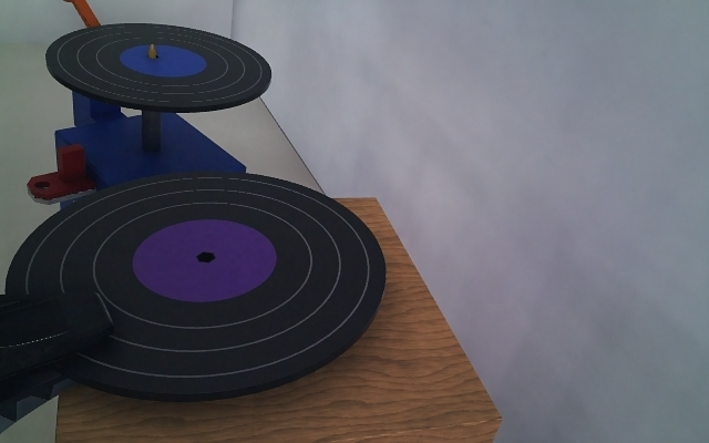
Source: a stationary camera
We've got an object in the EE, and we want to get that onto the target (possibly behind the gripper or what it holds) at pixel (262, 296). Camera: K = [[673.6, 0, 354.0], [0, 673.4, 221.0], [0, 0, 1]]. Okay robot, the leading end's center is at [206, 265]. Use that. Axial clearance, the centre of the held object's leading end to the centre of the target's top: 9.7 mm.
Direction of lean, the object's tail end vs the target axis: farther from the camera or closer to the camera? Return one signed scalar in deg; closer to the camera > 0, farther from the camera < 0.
-1
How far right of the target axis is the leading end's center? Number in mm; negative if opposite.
-24.4
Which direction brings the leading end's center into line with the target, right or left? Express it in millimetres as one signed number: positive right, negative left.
+24.4
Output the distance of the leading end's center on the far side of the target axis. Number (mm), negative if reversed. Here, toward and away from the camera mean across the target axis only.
+5.8
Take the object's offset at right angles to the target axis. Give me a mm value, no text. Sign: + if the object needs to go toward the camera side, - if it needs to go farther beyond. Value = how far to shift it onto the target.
5.8
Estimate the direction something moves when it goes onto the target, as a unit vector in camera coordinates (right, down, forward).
[-0.17, 0.83, 0.54]
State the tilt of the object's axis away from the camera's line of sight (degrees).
54
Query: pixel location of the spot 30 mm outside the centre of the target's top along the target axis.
[269, 238]
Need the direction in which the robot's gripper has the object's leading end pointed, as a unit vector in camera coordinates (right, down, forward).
[-0.08, 0.84, 0.53]
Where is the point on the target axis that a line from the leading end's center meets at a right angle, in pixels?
[264, 278]
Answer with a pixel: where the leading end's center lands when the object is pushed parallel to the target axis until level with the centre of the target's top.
[205, 283]
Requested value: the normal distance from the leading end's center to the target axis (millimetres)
25.0
